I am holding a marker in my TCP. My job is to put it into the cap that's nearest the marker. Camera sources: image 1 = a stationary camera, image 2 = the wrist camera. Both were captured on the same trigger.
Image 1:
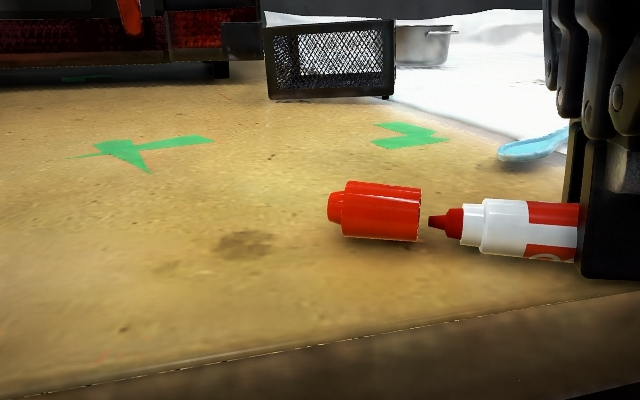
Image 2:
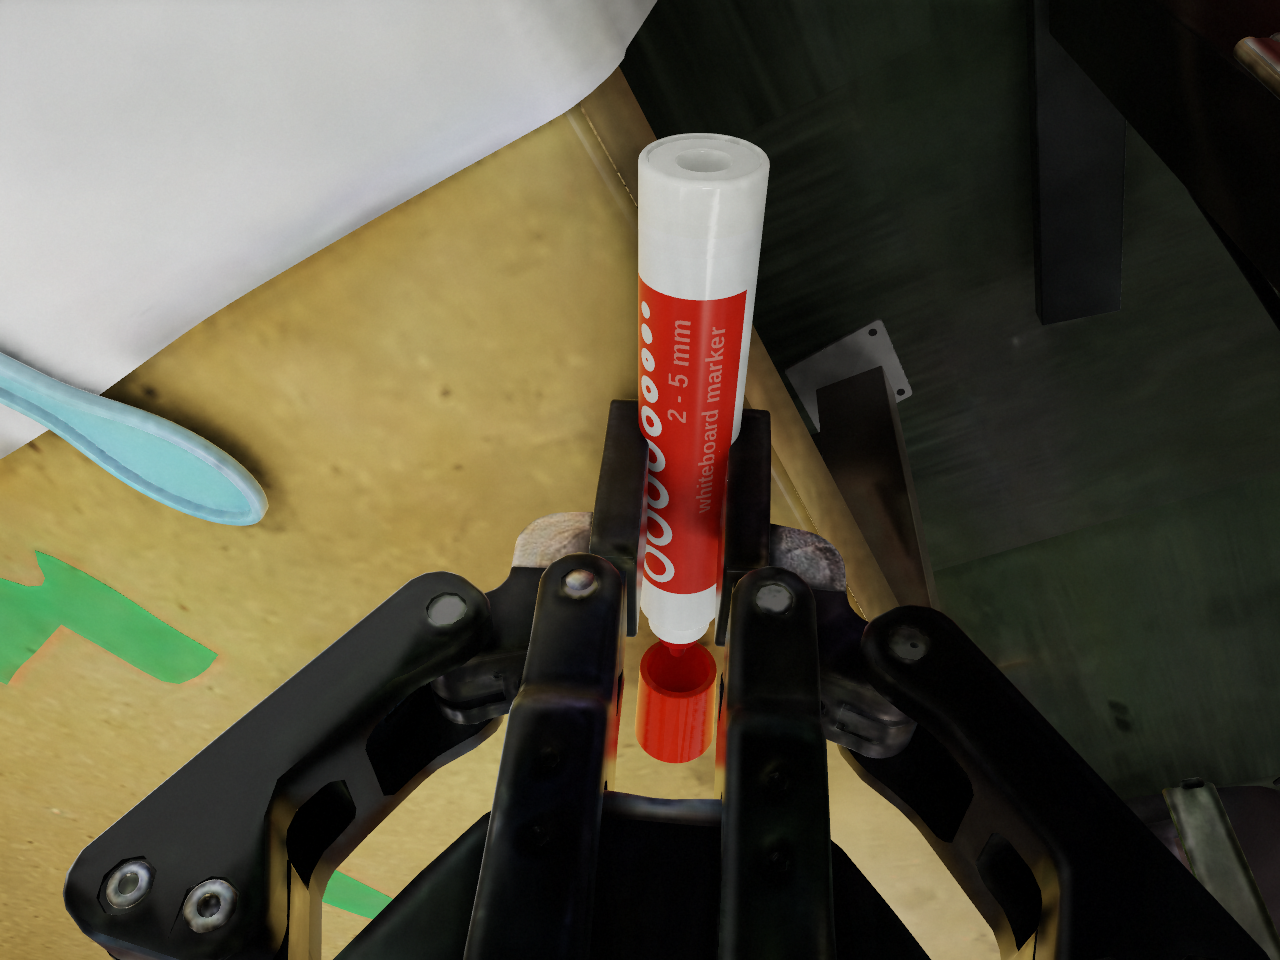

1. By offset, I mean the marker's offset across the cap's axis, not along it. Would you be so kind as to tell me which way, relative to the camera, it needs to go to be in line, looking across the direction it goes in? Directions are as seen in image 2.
Toward the camera

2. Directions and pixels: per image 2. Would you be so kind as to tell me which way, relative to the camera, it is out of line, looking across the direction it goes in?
Away from the camera

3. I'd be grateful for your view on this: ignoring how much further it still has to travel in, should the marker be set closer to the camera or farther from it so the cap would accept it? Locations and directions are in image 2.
closer
